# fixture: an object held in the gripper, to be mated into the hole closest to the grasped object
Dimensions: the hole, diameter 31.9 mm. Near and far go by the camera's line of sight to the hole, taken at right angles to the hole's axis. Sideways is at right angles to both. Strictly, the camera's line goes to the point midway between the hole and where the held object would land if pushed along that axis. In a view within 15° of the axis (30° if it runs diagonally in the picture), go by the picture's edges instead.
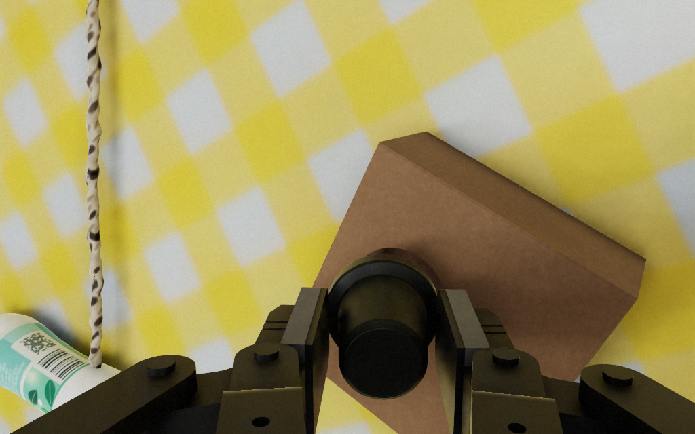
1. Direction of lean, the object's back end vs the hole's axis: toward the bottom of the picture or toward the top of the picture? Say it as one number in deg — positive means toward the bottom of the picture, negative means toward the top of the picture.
18
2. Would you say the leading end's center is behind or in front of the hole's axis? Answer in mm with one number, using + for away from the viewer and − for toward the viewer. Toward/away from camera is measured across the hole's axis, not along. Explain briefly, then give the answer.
Leading end at [382, 305], hole at [396, 297]
Gap along the axis ≈ 18.8 mm
Pushed straight in, it lands at [409, 285]
Its miss has a component of 17.3 px toward the viewer
Scale that way ≈ 2.78 px/mm
Offset = 17.3 / 2.78 = 6.2 mm
So: -6.2
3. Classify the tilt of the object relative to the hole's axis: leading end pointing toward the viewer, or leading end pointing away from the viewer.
away
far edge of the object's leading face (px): [344, 341]
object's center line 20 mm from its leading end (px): [382, 337]
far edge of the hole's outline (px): [363, 322]
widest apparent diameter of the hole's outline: 104 px
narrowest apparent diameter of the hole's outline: 87 px
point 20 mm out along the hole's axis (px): [367, 319]
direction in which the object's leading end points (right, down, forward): [0.05, -0.25, 0.97]
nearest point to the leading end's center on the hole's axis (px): [369, 318]
